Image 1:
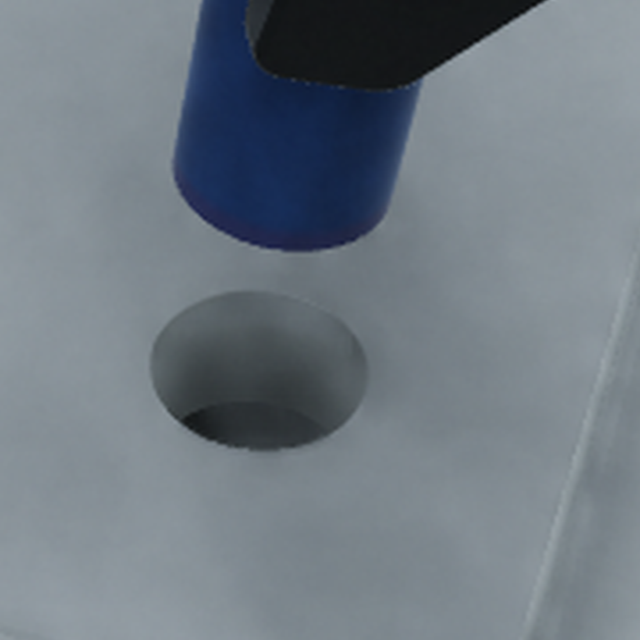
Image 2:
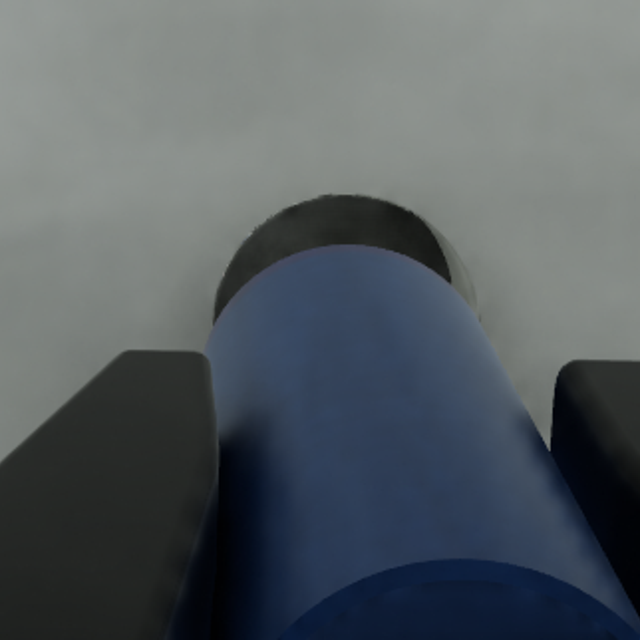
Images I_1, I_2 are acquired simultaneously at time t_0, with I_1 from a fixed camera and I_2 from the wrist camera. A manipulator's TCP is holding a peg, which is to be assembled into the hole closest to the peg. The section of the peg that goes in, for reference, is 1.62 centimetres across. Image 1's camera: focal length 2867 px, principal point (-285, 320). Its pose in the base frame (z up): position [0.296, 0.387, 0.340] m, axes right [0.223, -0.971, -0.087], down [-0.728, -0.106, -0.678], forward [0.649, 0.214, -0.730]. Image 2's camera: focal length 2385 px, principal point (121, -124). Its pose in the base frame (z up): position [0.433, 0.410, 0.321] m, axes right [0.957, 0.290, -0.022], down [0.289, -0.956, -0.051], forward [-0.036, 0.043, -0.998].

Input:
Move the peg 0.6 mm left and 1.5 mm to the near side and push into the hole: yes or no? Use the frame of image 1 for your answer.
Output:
No. That move goes the wrong way. Swing the peg's rear end 6 degrees left and 2 degrees to the near side, pivoting on its leading end. Shift the peg 0.6 mm left and 1.5 mm to the far side. Then slide it straight in.
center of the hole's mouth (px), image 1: (258, 367)
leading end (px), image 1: (281, 179)
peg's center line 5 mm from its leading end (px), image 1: (292, 128)
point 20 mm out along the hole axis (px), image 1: (272, 186)
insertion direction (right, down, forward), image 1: [0.09, 0.68, 0.73]
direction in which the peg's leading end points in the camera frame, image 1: [-0.02, 0.70, 0.72]
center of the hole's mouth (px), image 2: (346, 328)
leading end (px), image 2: (346, 388)
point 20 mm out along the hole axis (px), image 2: (372, 379)
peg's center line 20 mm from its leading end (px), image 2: (385, 508)
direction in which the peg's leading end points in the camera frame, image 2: [0.01, -0.06, 1.00]
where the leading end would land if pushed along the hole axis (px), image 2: (320, 331)
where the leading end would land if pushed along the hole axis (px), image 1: (265, 382)
